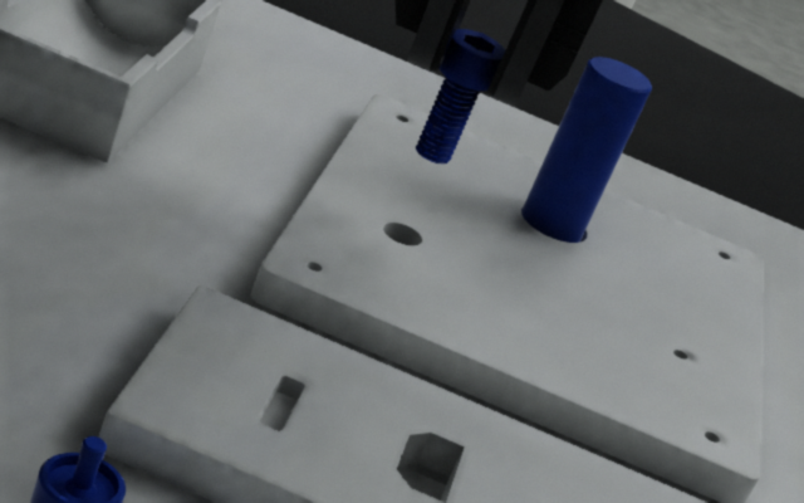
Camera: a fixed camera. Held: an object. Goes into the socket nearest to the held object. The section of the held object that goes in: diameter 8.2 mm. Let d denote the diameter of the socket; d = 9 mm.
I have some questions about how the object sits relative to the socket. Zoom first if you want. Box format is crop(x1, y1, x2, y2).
crop(280, 0, 590, 310)
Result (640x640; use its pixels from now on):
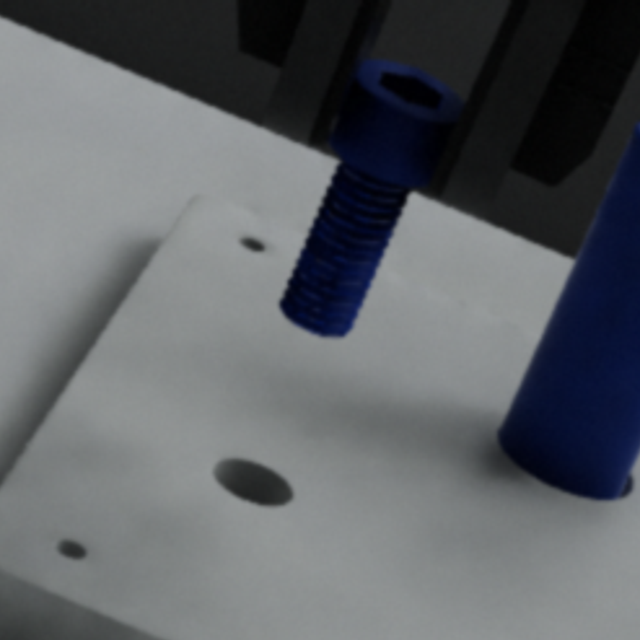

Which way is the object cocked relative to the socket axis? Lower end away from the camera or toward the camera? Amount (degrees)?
2° away

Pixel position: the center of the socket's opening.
[253, 481]

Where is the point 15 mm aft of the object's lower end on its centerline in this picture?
[364, 199]

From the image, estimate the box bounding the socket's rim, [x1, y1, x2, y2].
[214, 458, 292, 505]

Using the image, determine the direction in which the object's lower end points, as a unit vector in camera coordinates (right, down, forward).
[-0.34, 0.80, 0.49]

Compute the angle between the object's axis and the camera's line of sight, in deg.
64

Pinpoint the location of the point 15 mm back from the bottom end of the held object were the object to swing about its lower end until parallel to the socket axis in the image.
[364, 197]

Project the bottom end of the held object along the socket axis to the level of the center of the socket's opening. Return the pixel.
[251, 474]
